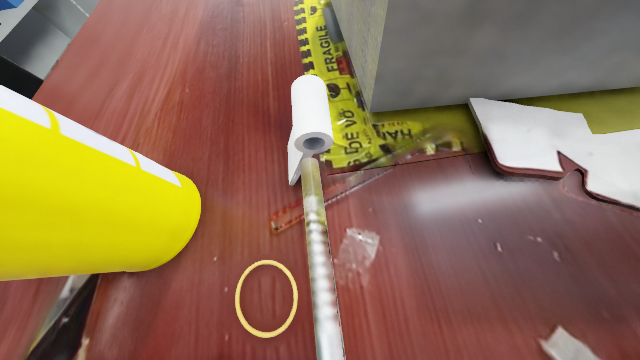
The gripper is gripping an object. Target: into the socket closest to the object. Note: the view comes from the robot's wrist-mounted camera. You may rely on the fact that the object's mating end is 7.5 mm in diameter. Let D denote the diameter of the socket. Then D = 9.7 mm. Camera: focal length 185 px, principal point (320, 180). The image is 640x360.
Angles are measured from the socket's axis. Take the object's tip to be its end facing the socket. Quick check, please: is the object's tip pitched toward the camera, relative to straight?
No

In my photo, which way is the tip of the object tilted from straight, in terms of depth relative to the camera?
Away from the camera

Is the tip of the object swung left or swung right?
It's swung left.

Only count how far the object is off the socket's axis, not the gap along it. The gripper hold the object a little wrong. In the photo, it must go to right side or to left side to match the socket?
Right side
